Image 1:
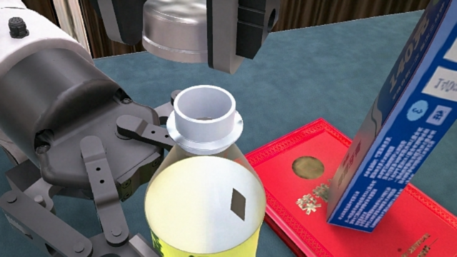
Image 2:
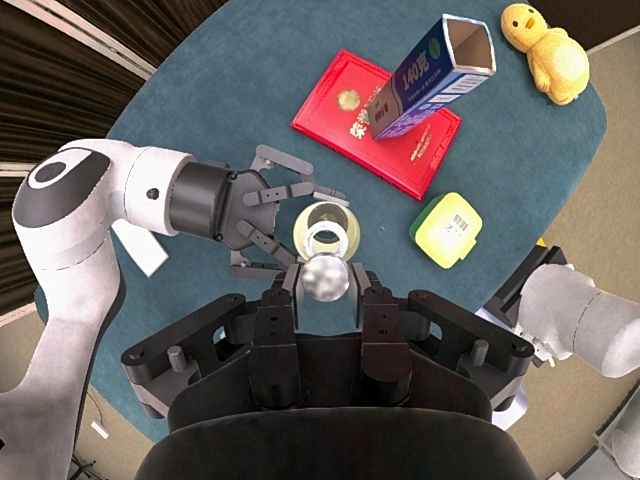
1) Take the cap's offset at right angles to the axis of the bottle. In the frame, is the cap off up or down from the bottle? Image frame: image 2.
down
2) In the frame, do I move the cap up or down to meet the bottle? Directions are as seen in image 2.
up
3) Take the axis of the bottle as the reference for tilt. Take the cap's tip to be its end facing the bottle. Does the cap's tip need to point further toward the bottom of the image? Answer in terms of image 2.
No
